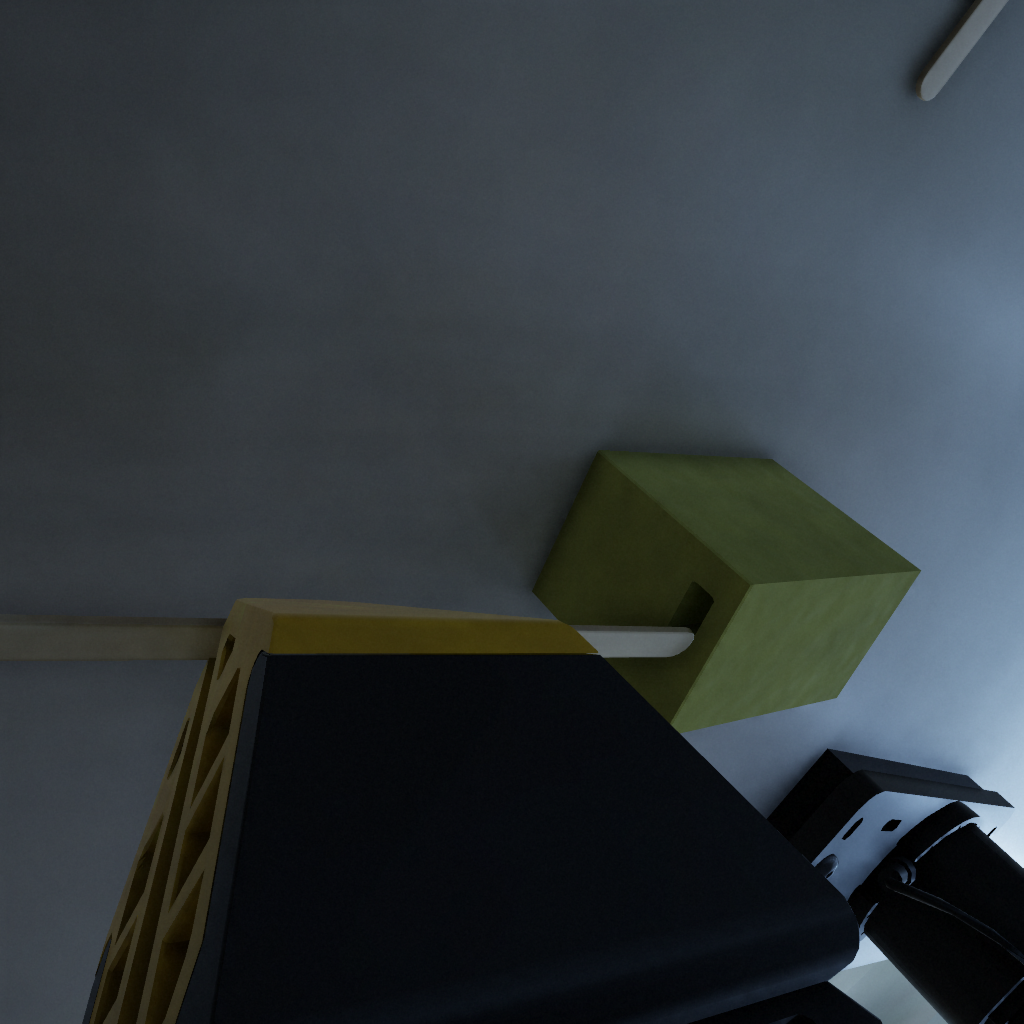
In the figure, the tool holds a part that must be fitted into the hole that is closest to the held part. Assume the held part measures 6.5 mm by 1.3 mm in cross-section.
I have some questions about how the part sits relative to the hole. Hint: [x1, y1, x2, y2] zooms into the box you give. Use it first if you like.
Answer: [540, 540, 750, 750]
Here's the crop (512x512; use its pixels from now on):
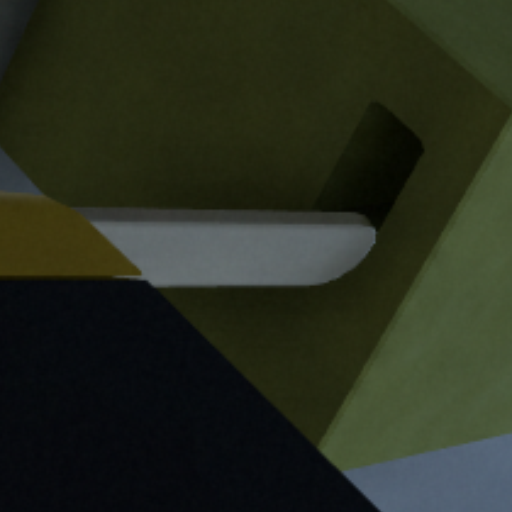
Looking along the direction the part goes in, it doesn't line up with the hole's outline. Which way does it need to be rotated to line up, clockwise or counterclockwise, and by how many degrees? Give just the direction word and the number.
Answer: counterclockwise 10
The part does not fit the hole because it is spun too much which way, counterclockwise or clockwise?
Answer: clockwise
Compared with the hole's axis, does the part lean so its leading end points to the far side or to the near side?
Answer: near side
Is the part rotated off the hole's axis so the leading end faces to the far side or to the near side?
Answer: near side
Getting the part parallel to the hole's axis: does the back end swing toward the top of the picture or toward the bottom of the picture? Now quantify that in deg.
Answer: 5 degrees down
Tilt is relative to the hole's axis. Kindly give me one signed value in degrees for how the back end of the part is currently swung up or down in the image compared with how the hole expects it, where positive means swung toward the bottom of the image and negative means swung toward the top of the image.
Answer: -5°
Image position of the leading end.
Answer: [362, 249]
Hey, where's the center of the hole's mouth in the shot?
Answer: [365, 182]
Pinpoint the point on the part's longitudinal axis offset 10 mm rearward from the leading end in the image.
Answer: [257, 248]
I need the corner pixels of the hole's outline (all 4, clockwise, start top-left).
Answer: [373, 95], [427, 145], [357, 267], [306, 217]
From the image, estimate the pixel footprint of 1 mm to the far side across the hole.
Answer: 11.3
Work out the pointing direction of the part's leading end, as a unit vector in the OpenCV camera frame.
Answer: [0.80, 0.08, 0.60]
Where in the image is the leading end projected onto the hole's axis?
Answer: [354, 183]
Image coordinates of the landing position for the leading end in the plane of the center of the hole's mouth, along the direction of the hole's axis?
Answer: [373, 247]
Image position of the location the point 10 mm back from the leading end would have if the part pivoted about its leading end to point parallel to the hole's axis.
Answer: [265, 262]
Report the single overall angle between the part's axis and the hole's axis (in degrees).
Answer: 6
